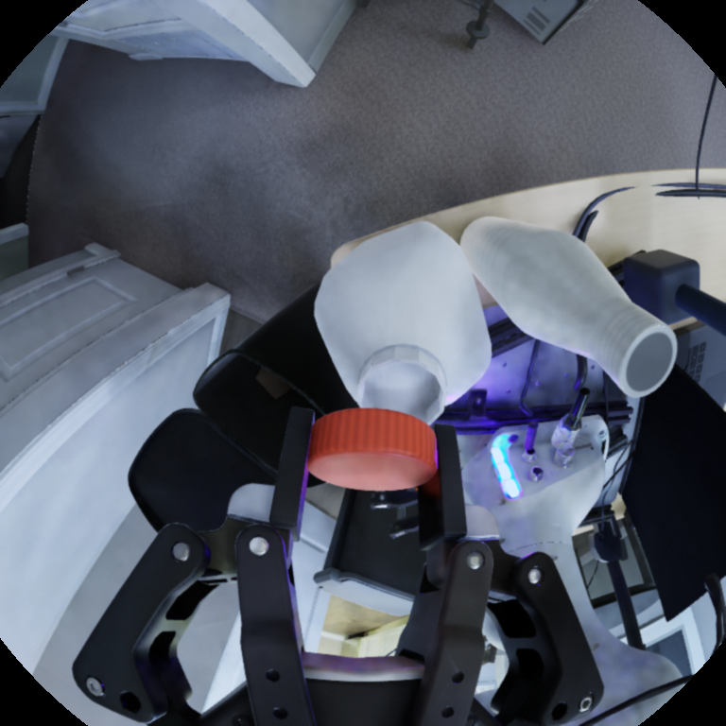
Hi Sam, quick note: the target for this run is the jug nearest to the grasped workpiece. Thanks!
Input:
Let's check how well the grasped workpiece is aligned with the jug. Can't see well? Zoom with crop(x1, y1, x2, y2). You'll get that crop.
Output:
crop(250, 320, 510, 580)
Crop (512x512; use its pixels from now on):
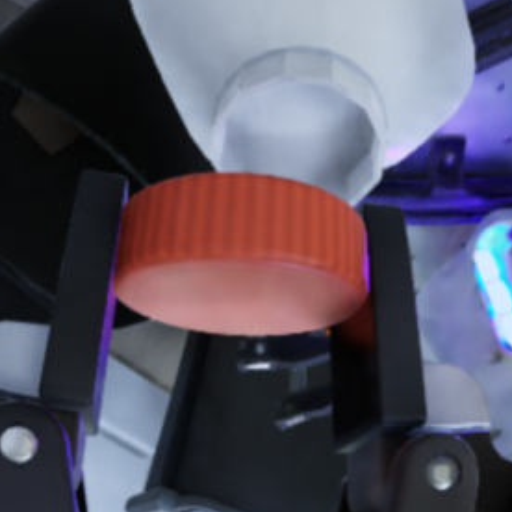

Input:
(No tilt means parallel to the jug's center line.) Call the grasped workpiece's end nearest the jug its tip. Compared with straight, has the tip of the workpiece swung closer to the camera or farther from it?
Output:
closer

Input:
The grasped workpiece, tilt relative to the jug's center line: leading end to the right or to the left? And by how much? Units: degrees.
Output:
5° left

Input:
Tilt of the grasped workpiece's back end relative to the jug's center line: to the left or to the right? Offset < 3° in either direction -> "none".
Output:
right

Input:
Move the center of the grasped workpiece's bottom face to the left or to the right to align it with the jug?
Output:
right

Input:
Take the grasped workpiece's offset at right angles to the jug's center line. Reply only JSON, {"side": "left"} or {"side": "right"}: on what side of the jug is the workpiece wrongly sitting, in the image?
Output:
{"side": "left"}

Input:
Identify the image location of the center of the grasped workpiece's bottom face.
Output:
[241, 228]

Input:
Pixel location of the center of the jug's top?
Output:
[299, 154]

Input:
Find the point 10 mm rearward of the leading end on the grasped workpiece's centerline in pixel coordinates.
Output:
[238, 286]

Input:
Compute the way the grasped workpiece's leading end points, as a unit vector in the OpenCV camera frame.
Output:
[0.07, -0.79, 0.61]

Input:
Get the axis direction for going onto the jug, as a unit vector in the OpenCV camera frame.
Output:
[0.14, -0.47, 0.87]

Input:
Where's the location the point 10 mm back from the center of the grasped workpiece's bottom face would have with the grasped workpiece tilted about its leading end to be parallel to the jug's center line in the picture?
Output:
[233, 272]

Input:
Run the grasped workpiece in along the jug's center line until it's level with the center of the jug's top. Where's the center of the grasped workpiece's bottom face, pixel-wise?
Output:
[255, 150]

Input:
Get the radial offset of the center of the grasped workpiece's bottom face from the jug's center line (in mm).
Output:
8
